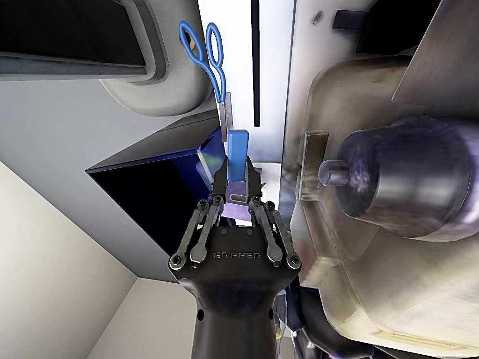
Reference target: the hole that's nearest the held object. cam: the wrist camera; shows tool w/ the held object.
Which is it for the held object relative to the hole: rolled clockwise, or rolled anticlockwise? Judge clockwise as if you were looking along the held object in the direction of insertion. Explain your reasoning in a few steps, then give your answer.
Across its leading end, its midline runs from [228, 181] to [243, 179]
Matched to the hole, that would run from [228, 179] to [243, 181]
So it's rolled about 24° anticlockwise
Answer: anticlockwise

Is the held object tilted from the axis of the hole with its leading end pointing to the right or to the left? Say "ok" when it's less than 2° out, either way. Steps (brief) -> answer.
Leading end at [235, 180]
50 mm back along its center line: [237, 146]
If it were straight, that would be at [238, 145]
The difference has a component of 0.9 px to the left
At about 0.88 px/mm, that's 0.9 / 0.88 = 1.0 mm
Its back end leans asin(1.0 / 50) = 1° that way, so its leading end points to the right
Answer: ok

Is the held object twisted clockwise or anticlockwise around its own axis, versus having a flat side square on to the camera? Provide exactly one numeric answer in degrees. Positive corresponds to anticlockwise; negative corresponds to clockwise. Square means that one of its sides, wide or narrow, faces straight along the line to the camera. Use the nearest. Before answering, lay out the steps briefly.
Across its leading end, its midline runs from [228, 181] to [243, 179]
Square to the camera, that would run from [228, 179] to [243, 180]
So it's rolled about 16° anticlockwise
Answer: 16
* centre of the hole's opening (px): [238, 198]
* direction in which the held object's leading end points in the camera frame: [-0.06, 0.78, 0.63]
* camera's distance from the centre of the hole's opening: 21.8 cm
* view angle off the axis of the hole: 46°
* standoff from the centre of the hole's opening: 33.2 mm
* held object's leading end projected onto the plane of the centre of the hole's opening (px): [234, 197]
